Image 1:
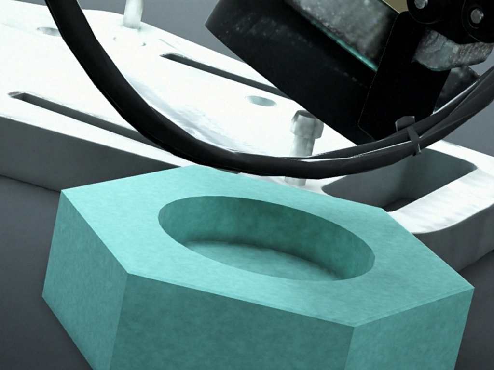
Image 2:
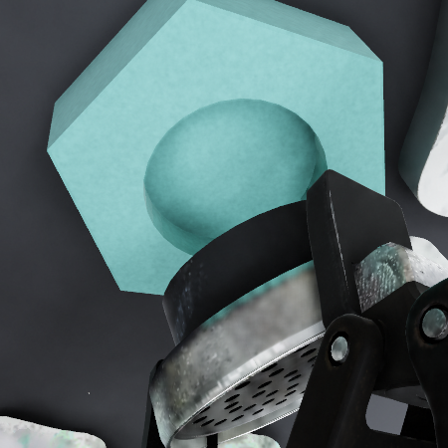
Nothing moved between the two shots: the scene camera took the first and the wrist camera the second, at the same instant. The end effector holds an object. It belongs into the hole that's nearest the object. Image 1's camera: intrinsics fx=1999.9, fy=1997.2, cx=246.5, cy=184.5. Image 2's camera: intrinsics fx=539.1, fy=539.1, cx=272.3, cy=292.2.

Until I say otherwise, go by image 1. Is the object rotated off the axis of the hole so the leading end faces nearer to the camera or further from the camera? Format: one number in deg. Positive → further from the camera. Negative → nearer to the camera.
-11.1
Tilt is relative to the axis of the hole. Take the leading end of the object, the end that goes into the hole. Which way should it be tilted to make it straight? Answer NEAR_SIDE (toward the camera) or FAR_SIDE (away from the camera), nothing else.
FAR_SIDE
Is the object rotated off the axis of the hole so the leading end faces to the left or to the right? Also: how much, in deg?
left, 25.0°
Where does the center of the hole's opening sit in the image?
(266, 236)
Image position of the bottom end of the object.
(287, 88)
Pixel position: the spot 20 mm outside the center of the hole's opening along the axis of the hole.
(280, 174)
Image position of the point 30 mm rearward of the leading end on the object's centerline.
(349, 6)
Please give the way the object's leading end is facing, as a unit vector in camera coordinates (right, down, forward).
[-0.60, 0.79, 0.11]
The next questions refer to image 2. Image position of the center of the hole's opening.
(237, 189)
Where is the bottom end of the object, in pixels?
(260, 265)
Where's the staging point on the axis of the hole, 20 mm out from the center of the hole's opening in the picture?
(248, 221)
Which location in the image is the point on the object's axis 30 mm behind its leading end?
(308, 354)
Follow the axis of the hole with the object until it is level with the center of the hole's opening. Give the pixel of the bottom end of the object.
(234, 182)
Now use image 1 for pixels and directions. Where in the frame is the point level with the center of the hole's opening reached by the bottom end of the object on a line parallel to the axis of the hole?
(256, 234)
